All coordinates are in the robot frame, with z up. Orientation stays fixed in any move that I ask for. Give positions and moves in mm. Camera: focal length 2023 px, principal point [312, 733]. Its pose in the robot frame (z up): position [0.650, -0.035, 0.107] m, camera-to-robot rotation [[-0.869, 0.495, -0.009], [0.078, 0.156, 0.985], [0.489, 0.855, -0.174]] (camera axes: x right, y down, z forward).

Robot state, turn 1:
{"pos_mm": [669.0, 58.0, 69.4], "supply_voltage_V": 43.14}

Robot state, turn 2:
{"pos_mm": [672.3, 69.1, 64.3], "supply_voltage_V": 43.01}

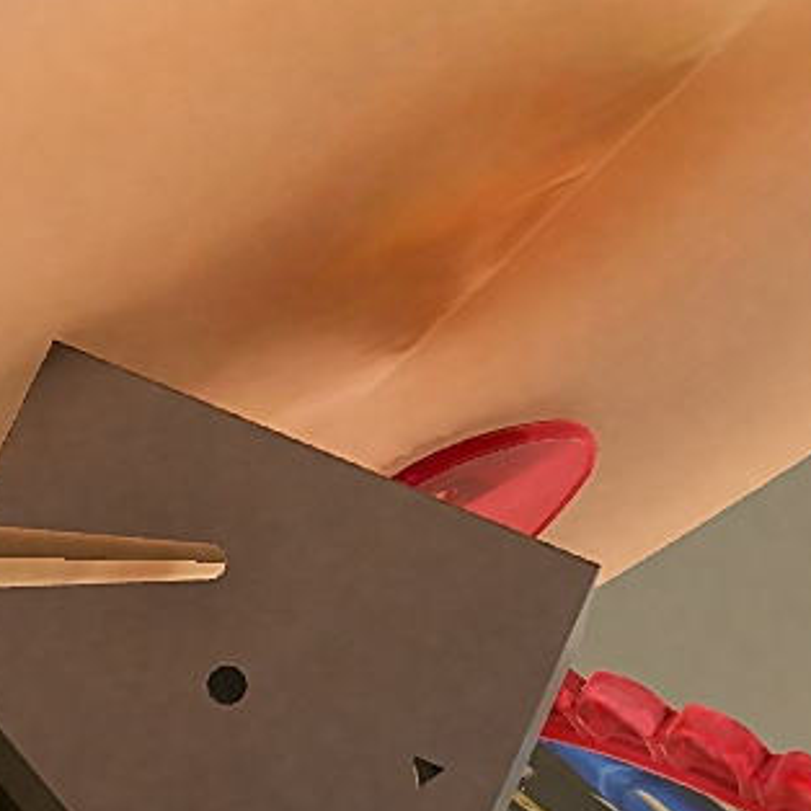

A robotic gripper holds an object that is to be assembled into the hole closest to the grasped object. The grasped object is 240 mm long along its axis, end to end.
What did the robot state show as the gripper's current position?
[672.3, 69.1, 64.3]
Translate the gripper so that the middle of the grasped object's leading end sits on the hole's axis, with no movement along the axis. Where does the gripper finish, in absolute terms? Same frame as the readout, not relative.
[677.9, 69.1, 70.5]
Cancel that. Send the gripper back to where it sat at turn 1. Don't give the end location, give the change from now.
[-3.3, -11.1, 5.1]
